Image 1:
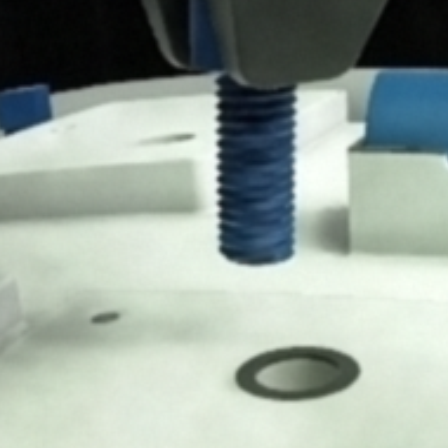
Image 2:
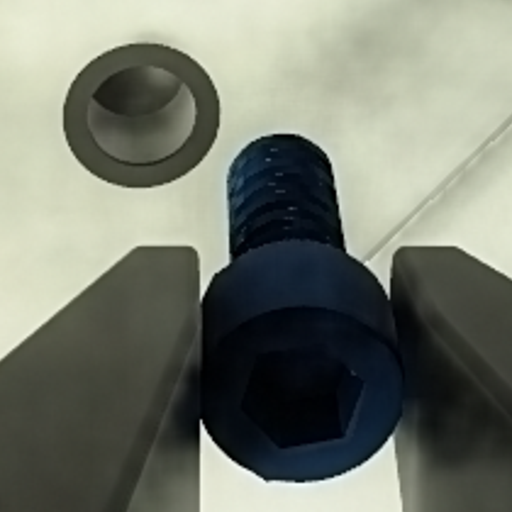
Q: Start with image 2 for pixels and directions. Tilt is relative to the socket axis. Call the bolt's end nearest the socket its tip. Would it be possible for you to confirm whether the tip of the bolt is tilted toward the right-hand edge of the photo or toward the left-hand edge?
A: It is tilted toward the right-hand edge.

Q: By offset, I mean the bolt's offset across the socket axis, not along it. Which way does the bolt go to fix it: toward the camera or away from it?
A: Toward the camera, 3 mm.

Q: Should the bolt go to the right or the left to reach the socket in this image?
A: The left

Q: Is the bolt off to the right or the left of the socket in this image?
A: The right

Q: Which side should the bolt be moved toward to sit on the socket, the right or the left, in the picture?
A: left
